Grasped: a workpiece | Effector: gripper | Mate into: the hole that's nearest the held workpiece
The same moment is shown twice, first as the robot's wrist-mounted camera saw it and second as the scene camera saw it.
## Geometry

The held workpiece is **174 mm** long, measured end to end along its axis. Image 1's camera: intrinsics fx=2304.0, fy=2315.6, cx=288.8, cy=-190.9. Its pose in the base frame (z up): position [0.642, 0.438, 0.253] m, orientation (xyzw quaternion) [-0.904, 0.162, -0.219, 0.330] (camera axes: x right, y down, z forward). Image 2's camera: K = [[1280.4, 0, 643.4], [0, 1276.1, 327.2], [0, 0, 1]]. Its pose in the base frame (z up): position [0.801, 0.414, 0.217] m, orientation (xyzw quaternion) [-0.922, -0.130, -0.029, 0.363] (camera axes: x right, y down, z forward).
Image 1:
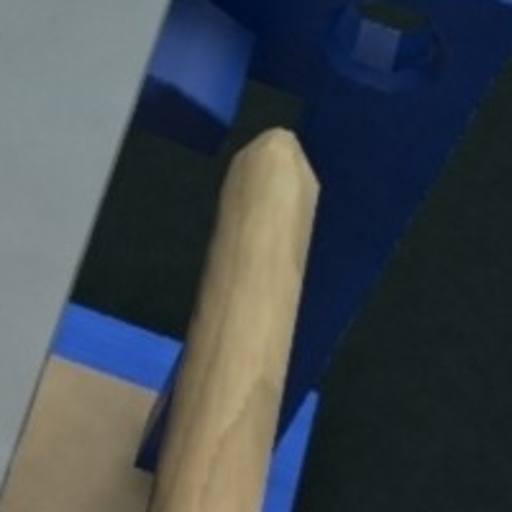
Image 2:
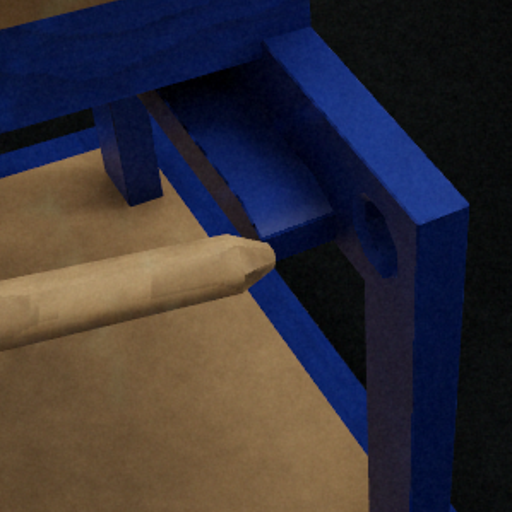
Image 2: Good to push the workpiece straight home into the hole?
No. Tilt the workpiece's tail end 7.5° down in the image and 10.1° away from the camera, pivoting on its leading end. Shift the workpiece 3 mm down in the image and 7 mm toward the camera. Then push it straight in.
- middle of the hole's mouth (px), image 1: [385, 45]
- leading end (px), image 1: [279, 141]
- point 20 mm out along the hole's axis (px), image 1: [343, 214]
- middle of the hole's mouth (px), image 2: [375, 236]
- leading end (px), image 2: [270, 255]
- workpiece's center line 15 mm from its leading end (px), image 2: [163, 279]
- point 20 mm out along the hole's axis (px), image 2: [235, 290]
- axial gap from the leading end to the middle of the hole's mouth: 12 mm
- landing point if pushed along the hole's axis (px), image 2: [351, 225]
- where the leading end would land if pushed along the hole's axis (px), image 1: [307, 43]

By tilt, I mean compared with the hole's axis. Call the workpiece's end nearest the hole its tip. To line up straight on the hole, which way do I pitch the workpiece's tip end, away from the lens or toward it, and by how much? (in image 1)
Toward the lens, 12.3°

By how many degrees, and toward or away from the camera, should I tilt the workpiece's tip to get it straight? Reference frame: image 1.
12.3 degrees, toward the camera.

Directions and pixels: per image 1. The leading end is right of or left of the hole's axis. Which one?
left

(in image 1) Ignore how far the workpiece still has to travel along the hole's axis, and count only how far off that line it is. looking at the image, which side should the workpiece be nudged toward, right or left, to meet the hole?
right
